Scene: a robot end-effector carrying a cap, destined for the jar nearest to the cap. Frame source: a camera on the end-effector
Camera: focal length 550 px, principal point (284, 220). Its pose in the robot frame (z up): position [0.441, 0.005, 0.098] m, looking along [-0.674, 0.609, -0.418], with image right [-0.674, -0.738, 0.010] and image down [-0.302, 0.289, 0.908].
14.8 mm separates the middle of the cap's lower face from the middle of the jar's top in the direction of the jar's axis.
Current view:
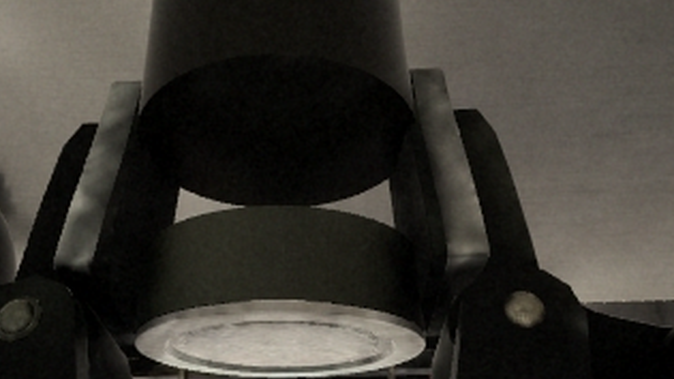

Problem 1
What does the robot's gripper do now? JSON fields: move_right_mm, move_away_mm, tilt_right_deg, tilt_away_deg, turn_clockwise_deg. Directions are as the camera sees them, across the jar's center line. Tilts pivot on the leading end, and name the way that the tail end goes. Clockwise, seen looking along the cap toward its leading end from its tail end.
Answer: {"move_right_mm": -0.4, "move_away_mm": -9.6, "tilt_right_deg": 1, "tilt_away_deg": 1, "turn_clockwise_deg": 0}
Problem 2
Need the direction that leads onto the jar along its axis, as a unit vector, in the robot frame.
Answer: [0.00, 0.00, -1.00]
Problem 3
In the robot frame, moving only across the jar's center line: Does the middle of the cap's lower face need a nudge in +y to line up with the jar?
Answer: no
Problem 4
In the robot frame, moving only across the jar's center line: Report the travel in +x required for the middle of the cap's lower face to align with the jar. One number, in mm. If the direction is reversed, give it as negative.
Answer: +7.3
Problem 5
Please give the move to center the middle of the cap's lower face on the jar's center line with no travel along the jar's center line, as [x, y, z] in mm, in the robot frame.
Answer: [7.3, -6.2, 0.0]
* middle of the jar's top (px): (277, 149)
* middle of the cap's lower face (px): (280, 267)
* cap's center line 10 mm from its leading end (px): (280, 332)
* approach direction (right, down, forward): [-0.01, -0.91, 0.42]
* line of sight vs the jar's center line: 58 degrees
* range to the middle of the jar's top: 8.1 cm
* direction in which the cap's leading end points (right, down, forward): [0.00, -0.90, 0.44]
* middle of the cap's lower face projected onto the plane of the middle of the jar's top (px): (279, 180)
